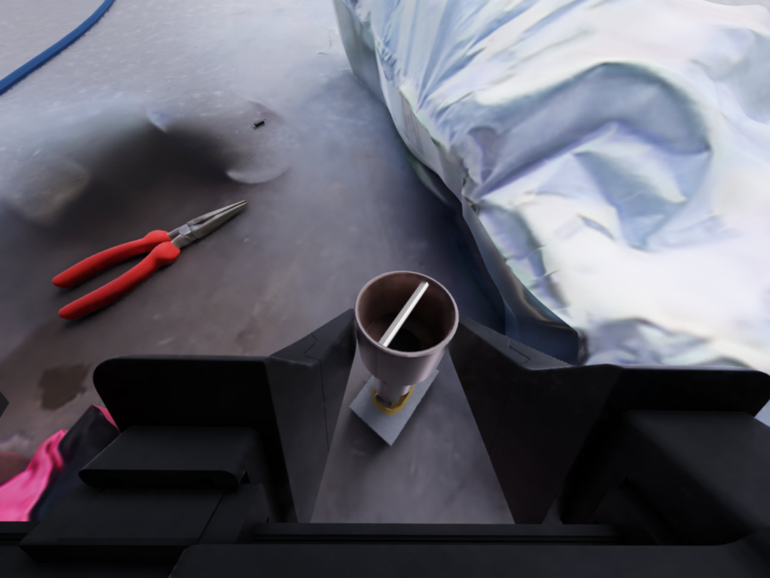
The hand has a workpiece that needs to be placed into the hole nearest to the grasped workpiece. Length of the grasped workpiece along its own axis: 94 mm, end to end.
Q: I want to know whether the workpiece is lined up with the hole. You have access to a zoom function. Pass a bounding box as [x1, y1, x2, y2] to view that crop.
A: [240, 260, 450, 470]
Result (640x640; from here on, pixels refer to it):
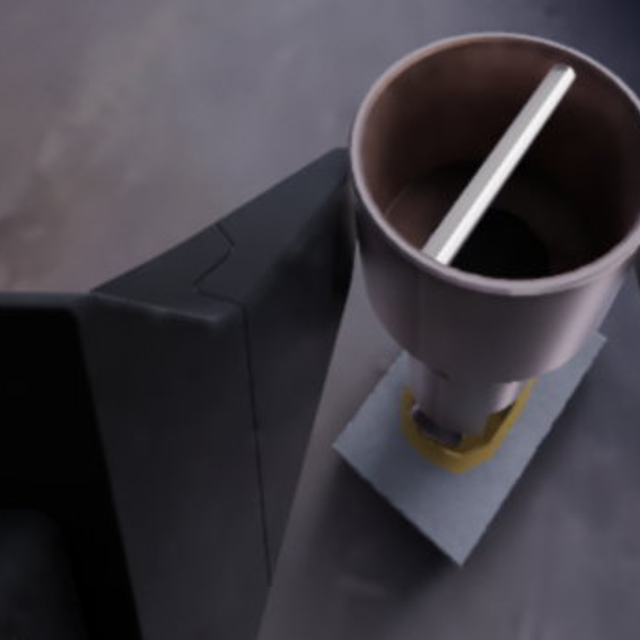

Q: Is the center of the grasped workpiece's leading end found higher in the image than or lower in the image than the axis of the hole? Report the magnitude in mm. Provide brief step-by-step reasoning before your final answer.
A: Bottom at (467, 372), hole at (472, 378)
Gap along the axis ≈ 3.8 mm
Pushed straight in, it lands at (466, 373)
Its miss has a component of 4.9 px up in the image
Scale that way ≈ 4.42 px/mm
Offset = 4.9 / 4.42 = 1.1 mm
So: Higher, 1.1 mm

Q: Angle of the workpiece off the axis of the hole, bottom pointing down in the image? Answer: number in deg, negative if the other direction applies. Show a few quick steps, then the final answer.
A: Bottom at (467, 372)
50 mm back along its center line: (482, 283)
If it were straight, that would be at (469, 362)
The difference has a component of 79.8 px up in the image
At about 5.87 px/mm, that's 79.8 / 5.87 = 13.6 mm
Its tail end leans asin(13.6 / 50) = 16° that way, so its bottom points down in the image
So: 16

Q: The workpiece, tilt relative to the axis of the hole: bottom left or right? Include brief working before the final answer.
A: Bottom at (467, 372)
50 mm back along its center line: (482, 283)
If it were straight, that would be at (469, 362)
The difference has a component of 14.2 px right
At about 5.58 px/mm, that's 14.2 / 5.58 = 2.5 mm
Its tail end leans asin(2.5 / 50) = 3° that way, so its bottom points left
So: Left

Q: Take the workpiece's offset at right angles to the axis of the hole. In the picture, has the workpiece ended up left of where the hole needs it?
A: Yes

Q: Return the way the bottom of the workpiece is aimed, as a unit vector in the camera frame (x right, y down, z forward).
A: [-0.03, 0.65, 0.76]
